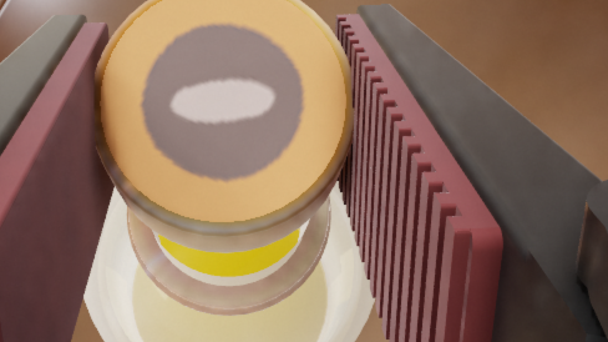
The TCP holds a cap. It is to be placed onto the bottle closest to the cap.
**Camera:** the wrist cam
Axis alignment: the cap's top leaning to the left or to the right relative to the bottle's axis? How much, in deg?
left, 1°
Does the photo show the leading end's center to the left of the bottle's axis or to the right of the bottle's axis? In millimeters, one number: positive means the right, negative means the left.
-0.5
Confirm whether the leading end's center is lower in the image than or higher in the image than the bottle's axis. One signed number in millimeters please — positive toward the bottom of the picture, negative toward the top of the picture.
-4.2
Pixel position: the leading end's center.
[224, 132]
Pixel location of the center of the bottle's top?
[228, 206]
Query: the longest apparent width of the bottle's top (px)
202 px
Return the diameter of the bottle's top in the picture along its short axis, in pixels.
196 px
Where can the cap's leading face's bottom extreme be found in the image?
[224, 253]
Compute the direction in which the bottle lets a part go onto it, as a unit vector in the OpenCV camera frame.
[0.02, 0.15, 0.99]
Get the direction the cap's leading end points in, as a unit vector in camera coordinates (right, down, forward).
[0.03, 0.13, 0.99]
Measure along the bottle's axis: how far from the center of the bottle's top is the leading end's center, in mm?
Can't tell exactly when looking along the axis: about 25 to 41 mm. A look from the side would settle it.
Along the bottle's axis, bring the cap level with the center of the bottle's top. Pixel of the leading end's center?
[225, 181]
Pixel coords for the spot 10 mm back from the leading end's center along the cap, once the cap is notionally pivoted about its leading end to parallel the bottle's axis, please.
[224, 109]
